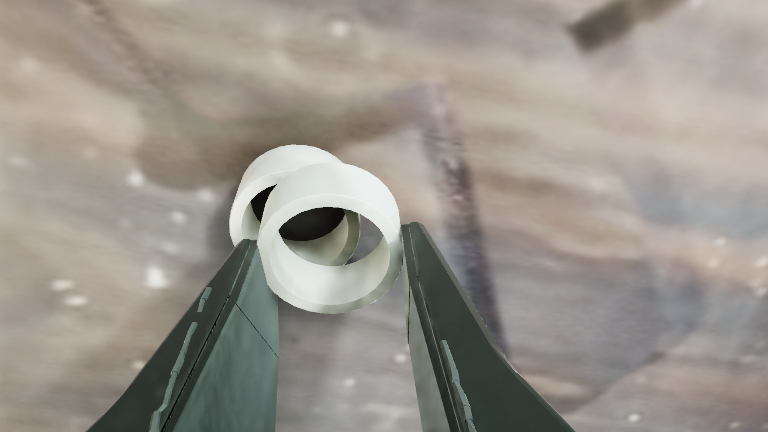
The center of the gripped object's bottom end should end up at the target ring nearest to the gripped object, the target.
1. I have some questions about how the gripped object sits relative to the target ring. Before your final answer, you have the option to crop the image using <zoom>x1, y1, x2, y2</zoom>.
<zoom>170, 50, 490, 370</zoom>
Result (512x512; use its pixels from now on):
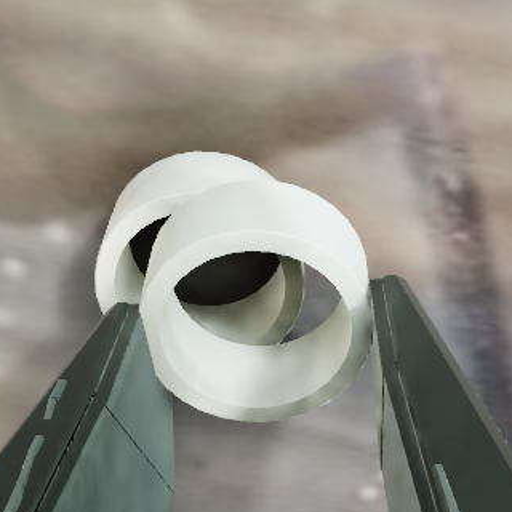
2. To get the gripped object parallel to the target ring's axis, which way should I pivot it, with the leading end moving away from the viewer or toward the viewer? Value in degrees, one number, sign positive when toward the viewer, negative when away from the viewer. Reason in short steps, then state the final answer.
Leading end at [259, 275]
10 mm back along its center line: [255, 335]
If it were straight, that would be at [256, 330]
The difference has a component of 4.7 px away from the viewer
At about 9.47 px/mm, that's 4.7 / 9.47 = 0.5 mm
Its back end leans asin(0.5 / 10) = 3° that way, so its leading end points toward the viewer
So: -3
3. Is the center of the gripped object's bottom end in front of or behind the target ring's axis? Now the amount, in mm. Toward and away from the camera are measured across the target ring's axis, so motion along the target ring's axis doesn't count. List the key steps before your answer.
Leading end at [259, 275], target ring at [200, 287]
Gap along the axis ≈ 2.6 mm
Pushed straight on, it lands at [259, 262]
Its miss has a component of 30.3 px toward the viewer
Scale that way ≈ 8.64 px/mm
Offset = 30.3 / 8.64 = 3.5 mm
So: 3.5 mm in front
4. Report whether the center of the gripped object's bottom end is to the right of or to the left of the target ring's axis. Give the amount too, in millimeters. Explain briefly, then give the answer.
Leading end at [259, 275], target ring at [200, 287]
Gap along the axis ≈ 2.6 mm
Pushed straight on, it lands at [259, 262]
Its miss has a component of 56.6 px to the right
Scale that way ≈ 9.99 px/mm
Offset = 56.6 / 9.99 = 5.7 mm
So: 5.7 mm right
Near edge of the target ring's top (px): [207, 192]
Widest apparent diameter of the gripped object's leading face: 217 px
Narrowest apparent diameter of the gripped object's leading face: 182 px
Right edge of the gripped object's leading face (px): [365, 285]
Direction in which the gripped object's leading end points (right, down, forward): [-0.04, -0.53, 0.85]
